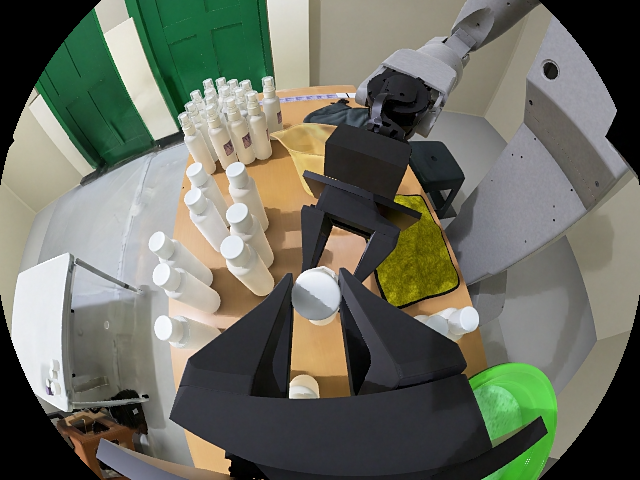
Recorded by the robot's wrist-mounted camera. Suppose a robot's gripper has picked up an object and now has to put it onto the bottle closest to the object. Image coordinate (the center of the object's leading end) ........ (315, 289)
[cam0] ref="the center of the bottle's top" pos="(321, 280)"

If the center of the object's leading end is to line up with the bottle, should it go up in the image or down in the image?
up

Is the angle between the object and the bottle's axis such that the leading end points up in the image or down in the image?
up

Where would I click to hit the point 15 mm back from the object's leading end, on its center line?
(315, 294)

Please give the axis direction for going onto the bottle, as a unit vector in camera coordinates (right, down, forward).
[-0.01, 0.45, 0.89]

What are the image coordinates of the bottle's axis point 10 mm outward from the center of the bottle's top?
(322, 275)

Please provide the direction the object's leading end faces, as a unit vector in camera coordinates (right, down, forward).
[-0.03, 0.07, 1.00]

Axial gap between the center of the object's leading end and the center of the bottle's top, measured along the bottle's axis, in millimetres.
8.2 mm

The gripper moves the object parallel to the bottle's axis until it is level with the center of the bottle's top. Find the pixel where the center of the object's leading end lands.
(315, 293)
